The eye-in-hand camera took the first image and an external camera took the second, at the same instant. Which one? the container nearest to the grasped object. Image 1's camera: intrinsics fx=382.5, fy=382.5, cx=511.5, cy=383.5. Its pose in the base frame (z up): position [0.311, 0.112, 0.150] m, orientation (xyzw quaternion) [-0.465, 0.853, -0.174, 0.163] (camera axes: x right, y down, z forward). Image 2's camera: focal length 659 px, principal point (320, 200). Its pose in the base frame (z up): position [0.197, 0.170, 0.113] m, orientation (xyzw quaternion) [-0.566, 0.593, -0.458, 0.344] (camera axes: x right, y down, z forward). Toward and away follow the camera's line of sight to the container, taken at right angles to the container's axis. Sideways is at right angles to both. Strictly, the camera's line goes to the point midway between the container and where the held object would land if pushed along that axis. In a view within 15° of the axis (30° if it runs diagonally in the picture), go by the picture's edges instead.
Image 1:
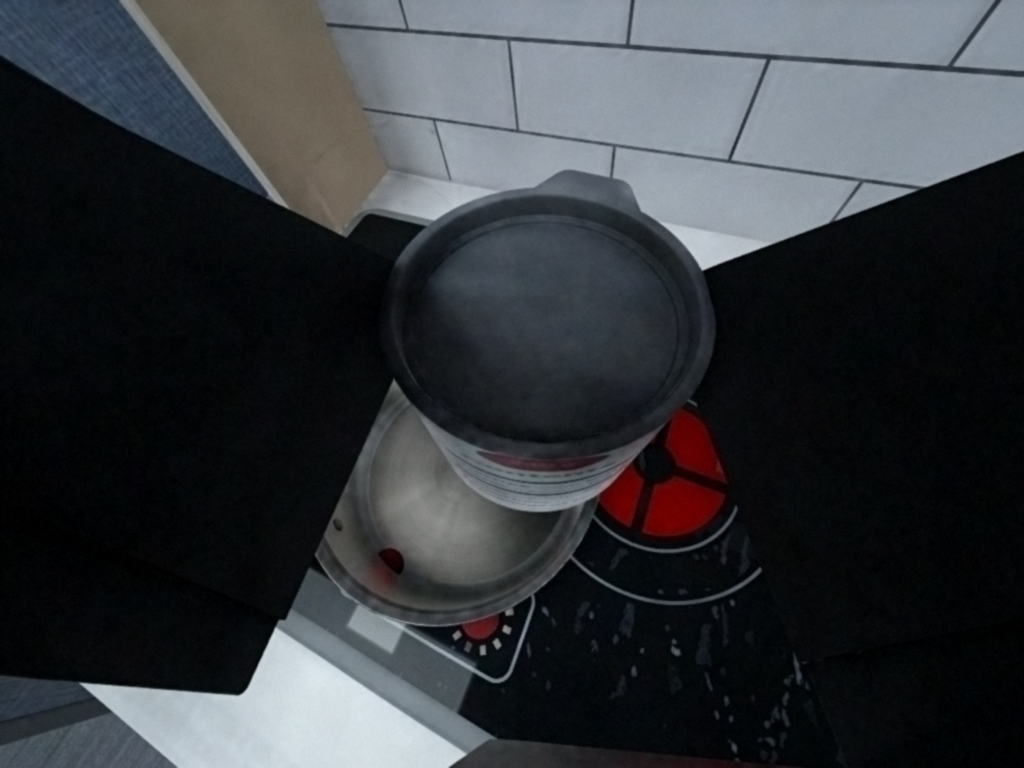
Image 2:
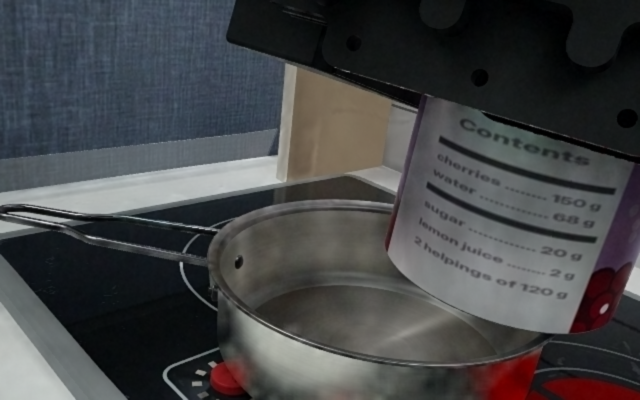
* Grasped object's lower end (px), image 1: (536, 408)
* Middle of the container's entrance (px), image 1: (447, 446)
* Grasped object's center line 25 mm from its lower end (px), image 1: (539, 370)
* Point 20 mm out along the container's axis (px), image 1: (428, 423)
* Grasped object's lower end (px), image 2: (496, 268)
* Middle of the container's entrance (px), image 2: (384, 262)
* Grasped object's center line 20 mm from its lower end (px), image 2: (517, 203)
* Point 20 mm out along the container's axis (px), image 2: (395, 196)
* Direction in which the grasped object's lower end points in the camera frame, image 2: [-0.19, 0.91, 0.37]
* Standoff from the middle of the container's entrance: 3 mm
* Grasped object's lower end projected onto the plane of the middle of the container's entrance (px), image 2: (494, 277)
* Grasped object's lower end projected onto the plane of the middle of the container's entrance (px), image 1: (537, 411)
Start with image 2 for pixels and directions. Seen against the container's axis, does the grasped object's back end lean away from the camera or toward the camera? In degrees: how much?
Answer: 1° toward
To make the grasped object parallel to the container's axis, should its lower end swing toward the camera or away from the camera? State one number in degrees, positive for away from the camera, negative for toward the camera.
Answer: -1
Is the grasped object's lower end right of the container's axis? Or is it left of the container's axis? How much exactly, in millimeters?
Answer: 30 mm right
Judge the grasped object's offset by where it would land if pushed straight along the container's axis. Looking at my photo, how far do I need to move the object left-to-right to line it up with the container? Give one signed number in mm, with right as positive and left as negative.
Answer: -30 mm
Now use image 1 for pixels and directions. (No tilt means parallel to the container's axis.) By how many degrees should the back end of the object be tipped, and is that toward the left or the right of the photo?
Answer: 4°, toward the left.
